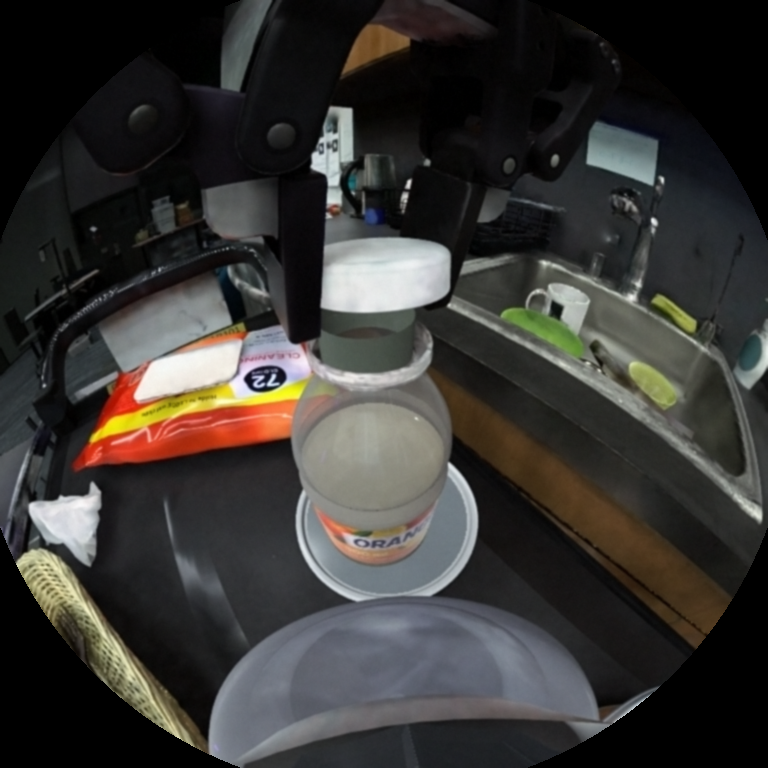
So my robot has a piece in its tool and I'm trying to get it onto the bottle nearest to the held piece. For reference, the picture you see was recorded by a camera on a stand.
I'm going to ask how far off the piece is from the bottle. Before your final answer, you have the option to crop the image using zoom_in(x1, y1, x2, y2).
zoom_in(270, 220, 570, 520)
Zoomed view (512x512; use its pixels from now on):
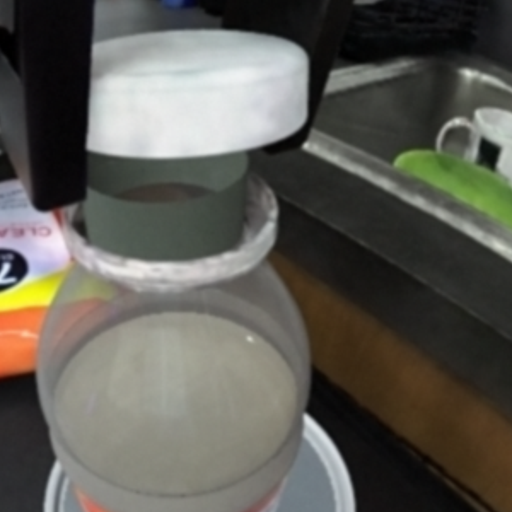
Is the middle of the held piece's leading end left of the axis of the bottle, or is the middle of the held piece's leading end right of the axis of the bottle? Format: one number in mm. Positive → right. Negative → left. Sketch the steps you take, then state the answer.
Leading end at x=180, y=111, bottle at x=168, y=196
Gap along the axis ≈ 15.1 mm
Pushed straight on, it lands at x=182, y=200
Its miss has a component of 13.7 px right
Scale that way ≈ 6.28 px/mm
Offset = 13.7 / 6.28 = 2.2 mm
Final answer: 2.2
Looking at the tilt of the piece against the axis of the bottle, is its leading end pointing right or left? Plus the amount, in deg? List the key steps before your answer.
Leading end at x=180, y=111
10 mm back along its center line: x=176, y=43
If it were straight, that would be at x=179, y=43
The difference has a component of 3.0 px left
At about 7.48 px/mm, that's 3.0 / 7.48 = 0.4 mm
Its back end leans asin(0.4 / 10) = 2° that way, so its leading end points right
Final answer: Right, 2°
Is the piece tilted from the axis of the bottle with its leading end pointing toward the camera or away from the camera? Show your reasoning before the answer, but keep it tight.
Leading end at x=180, y=111
10 mm back along its center line: x=176, y=43
If it were straight, that would be at x=179, y=43
The difference has a component of 0.9 px away from the camera
At about 1.6 px/mm, that's 0.9 / 1.6 = 0.6 mm
Its back end leans asin(0.6 / 10) = 3° that way, so its leading end points toward the camera
Final answer: Toward
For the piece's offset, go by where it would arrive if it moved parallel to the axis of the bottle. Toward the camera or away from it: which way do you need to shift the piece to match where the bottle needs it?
Away
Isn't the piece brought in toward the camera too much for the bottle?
Yes
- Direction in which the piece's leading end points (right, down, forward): [0.05, 0.79, 0.61]
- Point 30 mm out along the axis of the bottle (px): x=162, y=7
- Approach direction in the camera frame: [0.01, 0.75, 0.66]
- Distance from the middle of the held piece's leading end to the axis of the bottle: 2.6 mm
